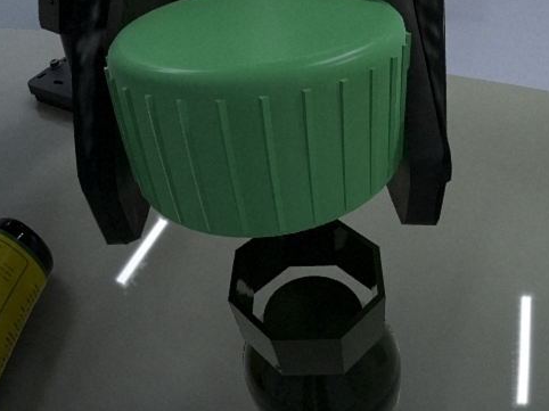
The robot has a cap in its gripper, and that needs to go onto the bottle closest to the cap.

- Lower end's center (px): [267, 144]
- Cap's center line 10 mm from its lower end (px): [259, 76]
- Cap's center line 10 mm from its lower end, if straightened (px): [259, 79]
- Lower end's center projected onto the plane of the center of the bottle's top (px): [292, 289]
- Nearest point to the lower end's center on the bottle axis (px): [286, 128]
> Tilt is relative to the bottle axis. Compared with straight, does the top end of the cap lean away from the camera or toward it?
away
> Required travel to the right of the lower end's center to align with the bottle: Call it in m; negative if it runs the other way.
0.0030
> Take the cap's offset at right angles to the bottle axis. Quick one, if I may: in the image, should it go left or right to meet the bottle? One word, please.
right
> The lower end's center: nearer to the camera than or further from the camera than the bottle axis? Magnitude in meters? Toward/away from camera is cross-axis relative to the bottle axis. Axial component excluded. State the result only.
0.0033 m nearer
